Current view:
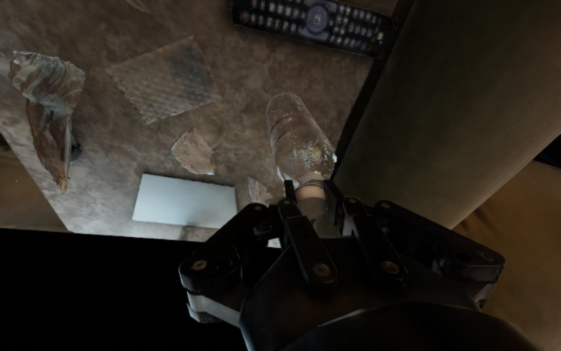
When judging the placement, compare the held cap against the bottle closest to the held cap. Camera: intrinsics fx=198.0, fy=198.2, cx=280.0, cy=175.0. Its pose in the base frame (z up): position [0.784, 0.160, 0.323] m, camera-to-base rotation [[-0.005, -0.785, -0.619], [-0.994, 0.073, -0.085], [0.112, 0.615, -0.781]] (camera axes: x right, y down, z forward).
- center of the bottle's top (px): (313, 189)
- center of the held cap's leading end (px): (308, 196)
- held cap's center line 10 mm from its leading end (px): (310, 205)
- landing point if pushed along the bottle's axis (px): (305, 187)

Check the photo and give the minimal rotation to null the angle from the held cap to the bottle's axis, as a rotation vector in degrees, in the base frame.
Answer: [0, 1, 0]

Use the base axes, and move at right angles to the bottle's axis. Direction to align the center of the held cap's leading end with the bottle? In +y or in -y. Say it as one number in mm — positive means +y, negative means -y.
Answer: -7.9

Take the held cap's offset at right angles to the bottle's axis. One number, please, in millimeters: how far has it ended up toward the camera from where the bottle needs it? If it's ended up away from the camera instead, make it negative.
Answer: +5.8 mm

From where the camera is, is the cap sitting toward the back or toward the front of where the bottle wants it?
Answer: front

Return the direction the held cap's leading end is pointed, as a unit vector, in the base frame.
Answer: [0.01, 0.00, -1.00]

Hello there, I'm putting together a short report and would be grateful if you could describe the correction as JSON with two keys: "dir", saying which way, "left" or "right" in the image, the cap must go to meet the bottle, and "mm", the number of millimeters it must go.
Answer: {"dir": "right", "mm": 6.4}
